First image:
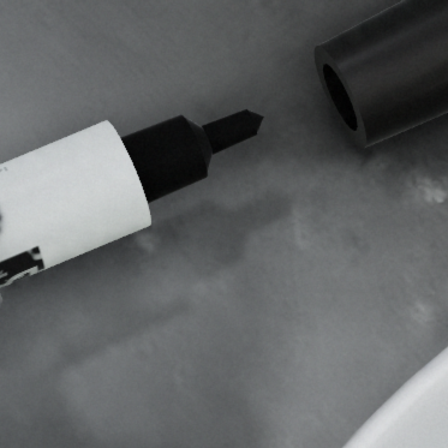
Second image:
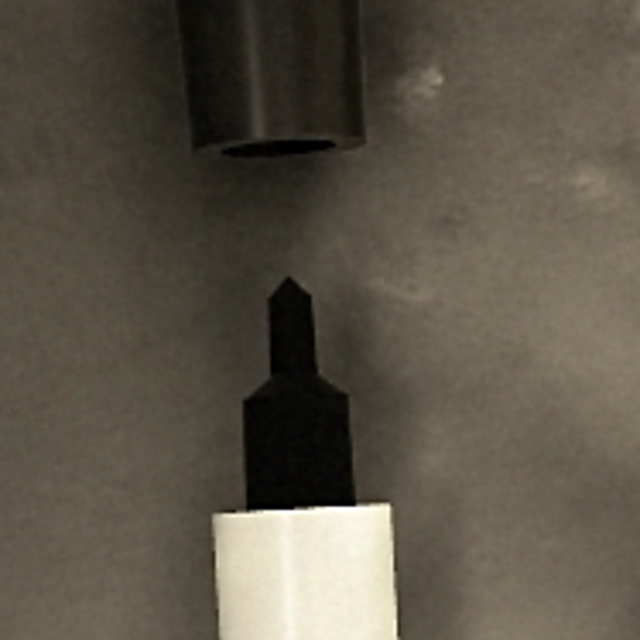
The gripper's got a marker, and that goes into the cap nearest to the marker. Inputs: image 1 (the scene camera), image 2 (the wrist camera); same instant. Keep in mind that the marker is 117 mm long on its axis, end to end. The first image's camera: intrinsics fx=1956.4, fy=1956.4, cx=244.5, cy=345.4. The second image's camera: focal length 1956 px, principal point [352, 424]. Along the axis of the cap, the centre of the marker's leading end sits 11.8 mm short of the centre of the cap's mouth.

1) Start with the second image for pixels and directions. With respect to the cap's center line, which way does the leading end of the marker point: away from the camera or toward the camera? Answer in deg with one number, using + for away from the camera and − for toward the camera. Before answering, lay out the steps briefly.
If it were straight, the marker would be seen about 86° from end-on
It's seen about 83° from end-on
Its rear end leans 86 - 83 = 3° toward the camera, so its leading end points away from the camera
Answer: +3

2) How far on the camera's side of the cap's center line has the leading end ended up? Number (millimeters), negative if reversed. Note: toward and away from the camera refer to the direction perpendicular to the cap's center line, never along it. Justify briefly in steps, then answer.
The second image: leading end at [288, 274], cap at [279, 148]
The first image: leading end at [263, 116], cap at [340, 97]
Let g be the gap along the axis, d the offset away from the second image's camera, and s the offset to the right in the second image
s ≈ 0.0 mm
In the second image it looks 11.2 mm out along the axis: 0.99 g + 0.13 d = 11.2
In the first image it looks -2.2 mm across the axis (down is positive): 0.55 d + 0.83 s = -2.2
Solving: g = 11.8 mm, d = -4.0 mm
Answer: +4.0

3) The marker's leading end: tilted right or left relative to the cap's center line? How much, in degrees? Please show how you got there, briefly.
Leading end at [288, 274]
20 mm back along its center line: [301, 498]
If it were straight, that would be at [305, 497]
The difference has a component of 4.1 px left
At about 11.22 px/mm, that's 4.1 / 11.22 = 0.4 mm
Its rear end leans asin(0.4 / 20) = 1° that way, so its leading end points right
Answer: Right, 1 degree

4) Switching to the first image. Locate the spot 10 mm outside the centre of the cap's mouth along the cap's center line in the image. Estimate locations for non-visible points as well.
[278, 126]

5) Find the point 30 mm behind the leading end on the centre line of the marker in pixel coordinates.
[68, 197]

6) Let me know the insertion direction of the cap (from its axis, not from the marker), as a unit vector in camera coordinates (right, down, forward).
[0.89, -0.44, 0.12]

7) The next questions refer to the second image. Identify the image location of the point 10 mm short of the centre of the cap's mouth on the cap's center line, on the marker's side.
[287, 257]

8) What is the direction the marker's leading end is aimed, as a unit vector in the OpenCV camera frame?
[-0.06, -1.00, 0.05]

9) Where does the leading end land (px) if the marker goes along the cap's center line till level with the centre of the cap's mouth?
[278, 142]

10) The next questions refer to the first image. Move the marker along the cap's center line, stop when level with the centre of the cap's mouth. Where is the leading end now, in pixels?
[338, 81]

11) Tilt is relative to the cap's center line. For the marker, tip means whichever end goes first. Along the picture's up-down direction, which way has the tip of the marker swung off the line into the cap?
Downward

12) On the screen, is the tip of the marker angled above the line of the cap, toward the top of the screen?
No

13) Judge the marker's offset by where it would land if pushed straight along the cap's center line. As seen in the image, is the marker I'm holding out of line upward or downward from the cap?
upward

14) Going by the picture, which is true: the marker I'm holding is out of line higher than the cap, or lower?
higher
